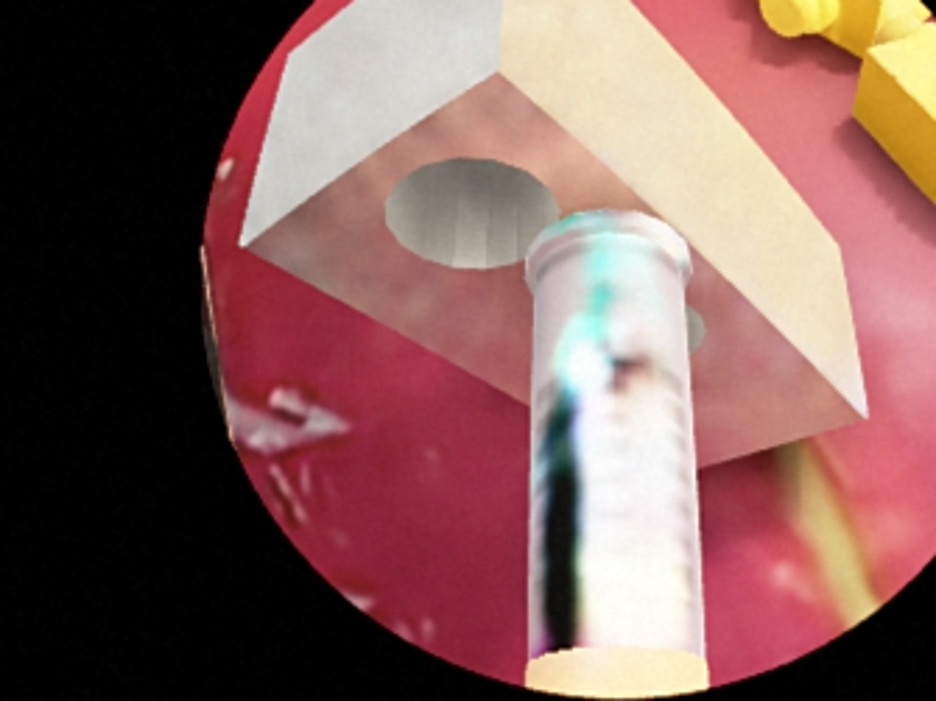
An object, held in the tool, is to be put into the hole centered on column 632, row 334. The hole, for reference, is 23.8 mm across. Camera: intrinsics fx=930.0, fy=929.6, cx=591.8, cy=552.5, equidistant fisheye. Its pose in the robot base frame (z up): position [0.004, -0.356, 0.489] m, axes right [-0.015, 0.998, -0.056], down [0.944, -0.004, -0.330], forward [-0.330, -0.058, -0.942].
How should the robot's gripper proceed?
Move the object 3.3 mm right and 24.1 mm farther from the camera. Then guide it straight in.
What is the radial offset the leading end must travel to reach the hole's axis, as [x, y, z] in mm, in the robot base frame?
[-0.1, 3.1, -24.1]
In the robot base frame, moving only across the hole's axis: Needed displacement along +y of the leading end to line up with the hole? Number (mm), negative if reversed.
3.1
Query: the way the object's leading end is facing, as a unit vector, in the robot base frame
[-1.00, -0.03, 0.00]
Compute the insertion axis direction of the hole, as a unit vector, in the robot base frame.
[-1.00, -0.03, 0.00]
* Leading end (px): [607, 257]
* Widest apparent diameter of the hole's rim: 147 px
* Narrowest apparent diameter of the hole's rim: 79 px
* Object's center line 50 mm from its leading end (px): [615, 599]
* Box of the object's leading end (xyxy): [525, 203, 690, 303]
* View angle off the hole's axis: 57.2°
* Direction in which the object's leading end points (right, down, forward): [-0.01, -0.94, 0.33]
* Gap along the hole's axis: 2.3 mm
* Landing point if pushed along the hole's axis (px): [607, 244]
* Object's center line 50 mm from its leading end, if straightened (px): [616, 599]
